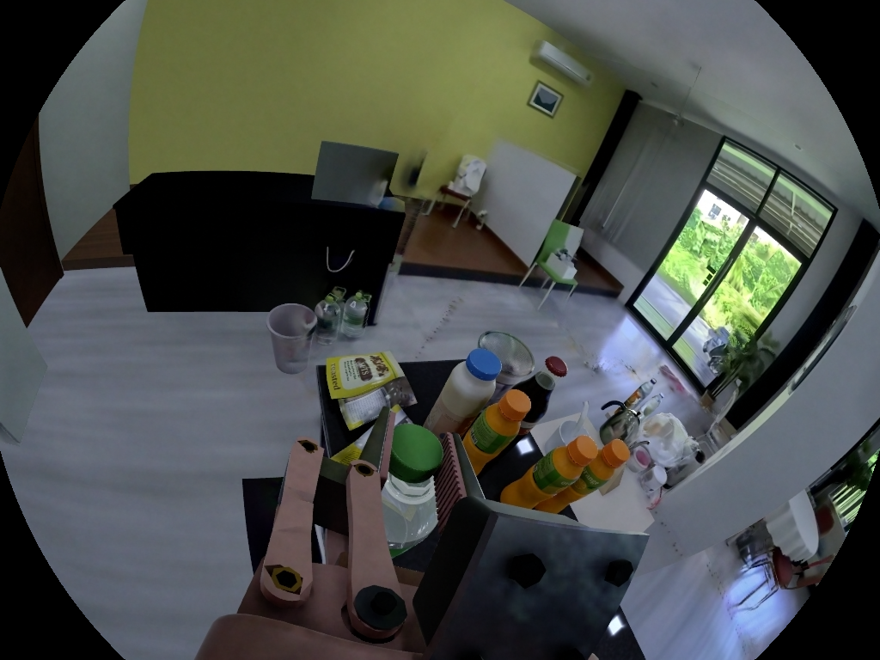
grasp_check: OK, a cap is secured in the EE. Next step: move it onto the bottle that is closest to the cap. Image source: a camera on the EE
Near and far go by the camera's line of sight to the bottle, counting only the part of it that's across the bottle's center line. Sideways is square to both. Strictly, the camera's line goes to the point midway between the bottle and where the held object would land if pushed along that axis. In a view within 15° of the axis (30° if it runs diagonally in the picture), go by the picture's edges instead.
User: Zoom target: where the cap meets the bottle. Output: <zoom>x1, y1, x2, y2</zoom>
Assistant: <zoom>350, 410, 470, 530</zoom>
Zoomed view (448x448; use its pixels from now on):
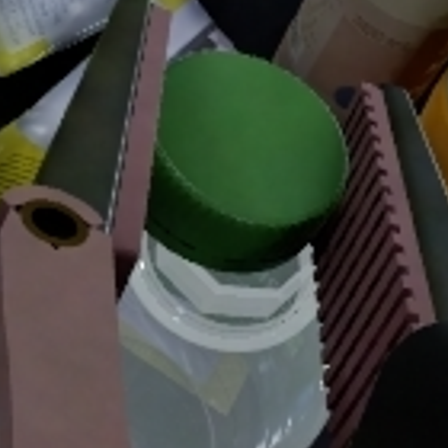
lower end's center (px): [219, 181]
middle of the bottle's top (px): [247, 223]
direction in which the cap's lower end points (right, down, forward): [-0.41, 0.80, 0.44]
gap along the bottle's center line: 5 mm
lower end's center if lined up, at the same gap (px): [258, 207]
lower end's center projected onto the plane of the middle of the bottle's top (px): [209, 197]
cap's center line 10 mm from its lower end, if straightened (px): [237, 148]
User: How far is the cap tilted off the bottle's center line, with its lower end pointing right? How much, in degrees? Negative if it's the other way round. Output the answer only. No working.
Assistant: -1
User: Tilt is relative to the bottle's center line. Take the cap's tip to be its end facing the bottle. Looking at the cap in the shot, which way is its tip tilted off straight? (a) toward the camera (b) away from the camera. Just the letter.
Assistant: a
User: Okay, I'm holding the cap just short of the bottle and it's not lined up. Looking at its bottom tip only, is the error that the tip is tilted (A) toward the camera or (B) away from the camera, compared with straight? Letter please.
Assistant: A
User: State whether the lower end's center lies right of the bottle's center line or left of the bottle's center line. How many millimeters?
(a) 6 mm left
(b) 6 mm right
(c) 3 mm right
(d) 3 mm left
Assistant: a
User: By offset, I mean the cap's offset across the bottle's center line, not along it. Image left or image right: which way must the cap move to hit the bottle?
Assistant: Image right
